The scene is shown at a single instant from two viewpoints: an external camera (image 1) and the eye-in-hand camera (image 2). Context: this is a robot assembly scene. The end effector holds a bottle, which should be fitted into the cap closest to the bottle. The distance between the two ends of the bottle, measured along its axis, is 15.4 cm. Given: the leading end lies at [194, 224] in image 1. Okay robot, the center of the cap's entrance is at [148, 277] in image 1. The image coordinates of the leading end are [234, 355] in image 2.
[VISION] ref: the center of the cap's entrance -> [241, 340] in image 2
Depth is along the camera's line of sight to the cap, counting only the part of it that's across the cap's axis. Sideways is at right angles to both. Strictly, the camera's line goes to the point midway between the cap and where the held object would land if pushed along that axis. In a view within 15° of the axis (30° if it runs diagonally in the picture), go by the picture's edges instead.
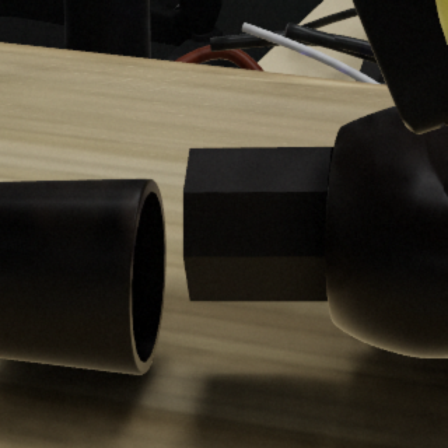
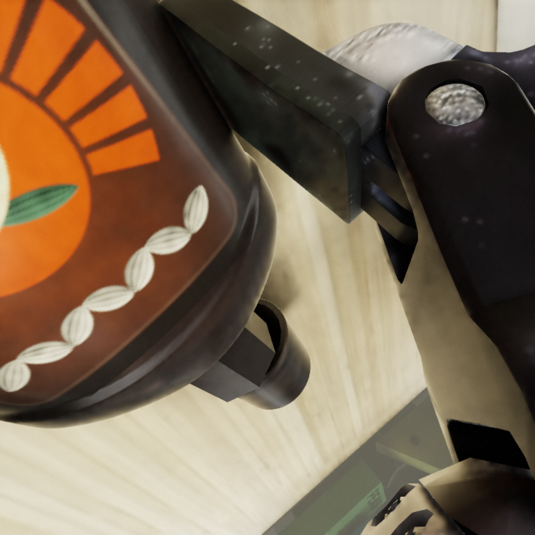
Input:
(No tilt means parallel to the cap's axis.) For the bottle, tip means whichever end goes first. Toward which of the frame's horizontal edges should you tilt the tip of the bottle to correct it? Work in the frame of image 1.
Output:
Toward the top edge

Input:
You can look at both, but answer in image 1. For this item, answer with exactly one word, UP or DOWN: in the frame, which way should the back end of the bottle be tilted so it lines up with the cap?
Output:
DOWN

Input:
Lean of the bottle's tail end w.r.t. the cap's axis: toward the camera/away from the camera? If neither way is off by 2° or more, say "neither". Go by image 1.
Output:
neither
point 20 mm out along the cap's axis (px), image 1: [272, 283]
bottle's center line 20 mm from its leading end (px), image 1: [319, 224]
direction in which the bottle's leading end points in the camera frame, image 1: [-0.98, 0.00, 0.21]
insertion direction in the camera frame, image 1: [-0.97, -0.05, 0.23]
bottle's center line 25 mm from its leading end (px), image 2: [183, 320]
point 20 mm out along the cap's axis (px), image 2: [207, 310]
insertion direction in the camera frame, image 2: [0.42, 0.56, 0.71]
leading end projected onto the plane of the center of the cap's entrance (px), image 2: [245, 364]
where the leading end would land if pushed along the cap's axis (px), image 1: [151, 222]
